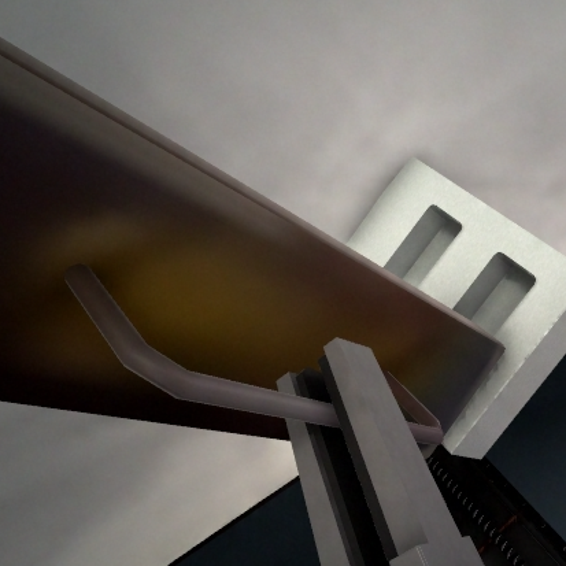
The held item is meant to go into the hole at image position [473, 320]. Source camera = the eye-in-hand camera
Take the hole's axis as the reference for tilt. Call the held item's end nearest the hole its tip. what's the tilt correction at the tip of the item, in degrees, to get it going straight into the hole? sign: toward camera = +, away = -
+2°
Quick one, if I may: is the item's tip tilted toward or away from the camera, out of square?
Away
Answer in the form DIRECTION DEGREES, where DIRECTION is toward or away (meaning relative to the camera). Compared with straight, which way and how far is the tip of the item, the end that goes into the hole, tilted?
away 2
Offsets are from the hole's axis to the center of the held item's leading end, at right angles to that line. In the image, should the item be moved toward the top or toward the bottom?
Top
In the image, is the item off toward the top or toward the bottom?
Bottom
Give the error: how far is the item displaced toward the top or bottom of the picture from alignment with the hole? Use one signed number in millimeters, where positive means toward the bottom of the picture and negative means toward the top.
+31.6 mm
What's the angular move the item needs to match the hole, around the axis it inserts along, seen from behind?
3 degrees clockwise
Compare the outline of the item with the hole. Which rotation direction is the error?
Counterclockwise
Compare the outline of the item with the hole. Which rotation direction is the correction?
Clockwise
